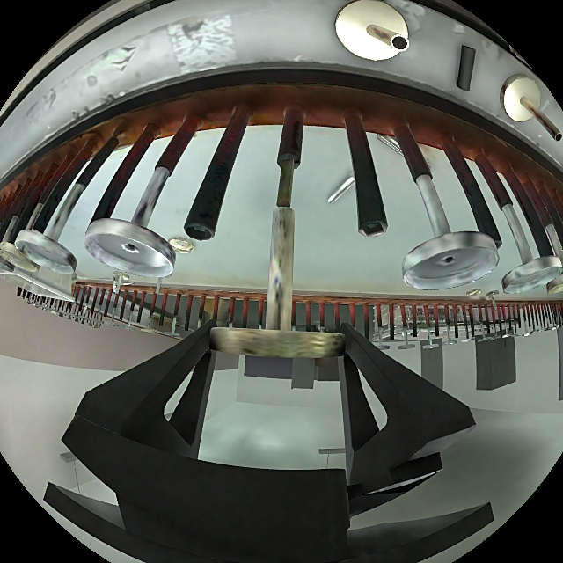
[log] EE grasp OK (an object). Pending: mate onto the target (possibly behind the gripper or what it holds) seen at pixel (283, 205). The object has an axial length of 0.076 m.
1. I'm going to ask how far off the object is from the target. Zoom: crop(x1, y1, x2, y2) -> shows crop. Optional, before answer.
crop(230, 170, 330, 270)
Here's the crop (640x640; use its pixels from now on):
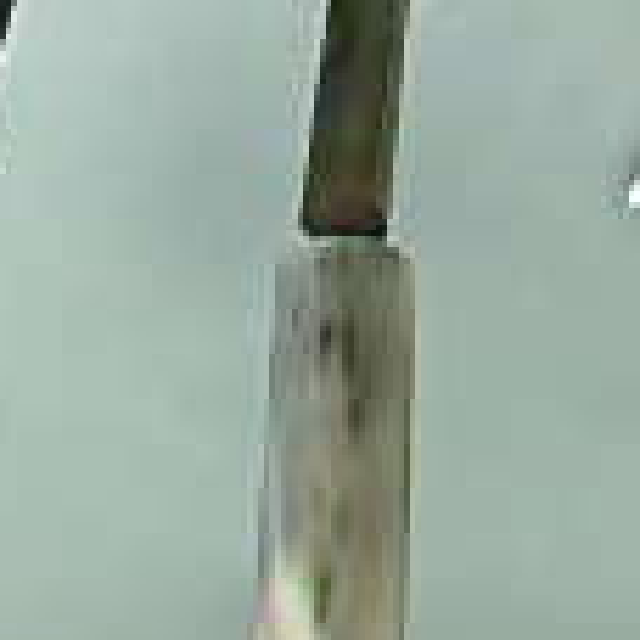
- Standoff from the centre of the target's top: 3.7 mm
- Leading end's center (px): (346, 273)
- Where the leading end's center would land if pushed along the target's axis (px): (348, 241)
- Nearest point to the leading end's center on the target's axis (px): (341, 260)

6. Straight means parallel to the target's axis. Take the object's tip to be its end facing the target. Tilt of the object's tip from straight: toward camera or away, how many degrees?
Toward, 6°

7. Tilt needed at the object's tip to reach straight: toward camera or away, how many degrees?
Away, 6°
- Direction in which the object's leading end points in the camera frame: [0.05, -0.97, 0.25]
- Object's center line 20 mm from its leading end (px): (336, 474)

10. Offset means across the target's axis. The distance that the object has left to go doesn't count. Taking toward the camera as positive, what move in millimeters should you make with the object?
1.8 mm

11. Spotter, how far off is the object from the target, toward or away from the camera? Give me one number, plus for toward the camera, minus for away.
-1.8 mm

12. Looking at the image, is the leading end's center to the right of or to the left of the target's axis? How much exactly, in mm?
0.5 mm right
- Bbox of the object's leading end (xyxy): [277, 235, 415, 307]
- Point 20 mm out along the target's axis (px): (330, 413)
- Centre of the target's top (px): (343, 228)
